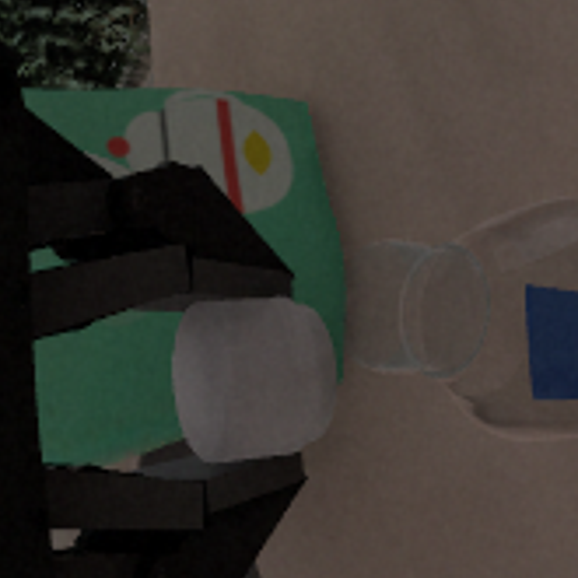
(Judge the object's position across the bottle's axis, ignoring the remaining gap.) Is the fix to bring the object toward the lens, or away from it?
Toward the lens, 17.1 mm.

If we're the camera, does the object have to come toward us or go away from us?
toward us

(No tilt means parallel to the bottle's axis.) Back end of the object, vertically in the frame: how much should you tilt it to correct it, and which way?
4.7°, up

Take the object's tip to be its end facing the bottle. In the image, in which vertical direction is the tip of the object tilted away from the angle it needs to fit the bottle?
Up

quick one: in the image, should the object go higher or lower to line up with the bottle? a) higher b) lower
a

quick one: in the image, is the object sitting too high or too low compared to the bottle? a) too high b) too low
b
